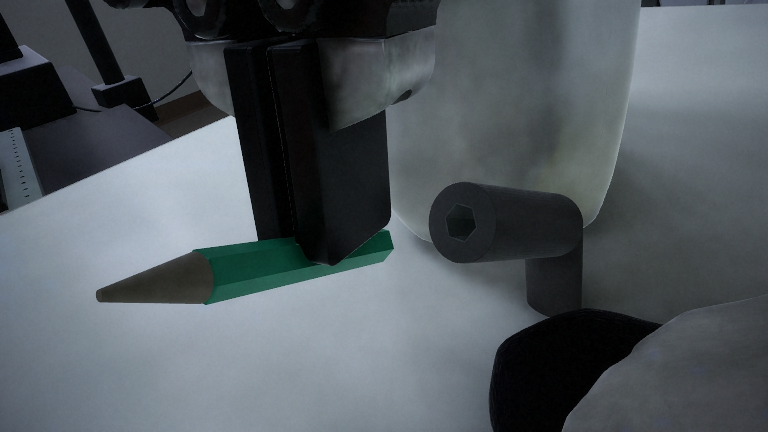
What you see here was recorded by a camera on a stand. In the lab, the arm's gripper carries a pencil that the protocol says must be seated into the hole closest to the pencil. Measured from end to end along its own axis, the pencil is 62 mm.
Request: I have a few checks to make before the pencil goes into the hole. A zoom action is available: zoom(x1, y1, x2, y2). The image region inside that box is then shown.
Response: zoom(340, 100, 570, 330)
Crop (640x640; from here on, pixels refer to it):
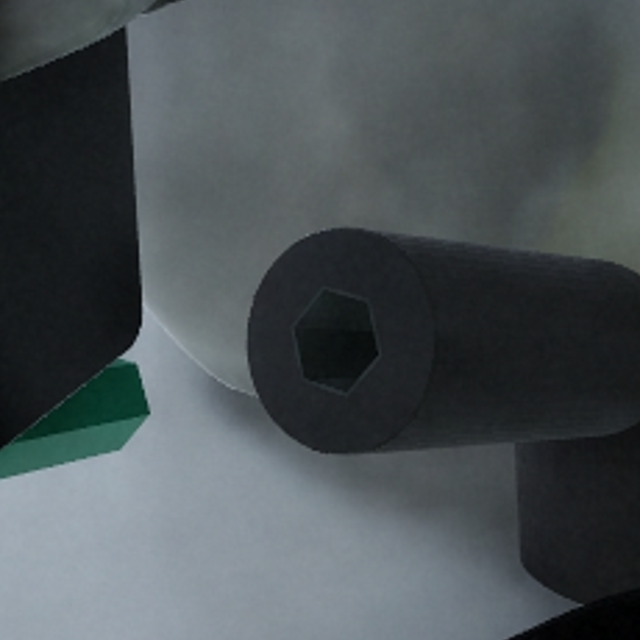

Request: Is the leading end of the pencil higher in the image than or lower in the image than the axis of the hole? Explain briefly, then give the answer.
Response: Leading end at (110, 399), hole at (335, 340)
Gap along the axis ≈ 18.1 mm
Pushed straight in, it lands at (248, 396)
Its miss has a component of 55.2 px toward the bottom of the picture
Scale that way ≈ 11.32 px/mm
Offset = 55.2 / 11.32 = 4.9 mm
So: lower

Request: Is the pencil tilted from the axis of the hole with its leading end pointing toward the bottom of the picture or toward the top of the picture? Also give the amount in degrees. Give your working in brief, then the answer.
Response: Leading end at (110, 399)
10 mm back along its center line: (36, 413)
If it were straight, that would be at (19, 401)
The difference has a component of 11.5 px toward the bottom of the picture
At about 13.24 px/mm, that's 11.5 / 13.24 = 0.9 mm
Its tail end leans asin(0.9 / 10) = 5° that way, so its leading end points toward the top of the picture
So: up, 5 deg

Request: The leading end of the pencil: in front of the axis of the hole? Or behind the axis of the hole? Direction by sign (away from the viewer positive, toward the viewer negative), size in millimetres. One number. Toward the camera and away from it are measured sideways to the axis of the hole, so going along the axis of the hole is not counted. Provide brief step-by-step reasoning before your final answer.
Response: Leading end at (110, 399), hole at (335, 340)
Gap along the axis ≈ 18.1 mm
Pushed straight in, it lands at (248, 396)
Its miss has a component of 86.6 px away from the viewer
Scale that way ≈ 9.16 px/mm
Offset = 86.6 / 9.16 = 9.5 mm
So: +9.5

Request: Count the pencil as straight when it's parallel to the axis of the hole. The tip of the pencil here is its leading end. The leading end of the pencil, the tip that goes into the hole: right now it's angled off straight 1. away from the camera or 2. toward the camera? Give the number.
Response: 1

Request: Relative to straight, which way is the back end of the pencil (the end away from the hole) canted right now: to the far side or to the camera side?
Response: Camera side

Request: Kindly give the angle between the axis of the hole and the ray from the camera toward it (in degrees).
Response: 35 deg

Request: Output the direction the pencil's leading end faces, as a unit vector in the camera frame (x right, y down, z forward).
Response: [0.55, -0.06, 0.83]
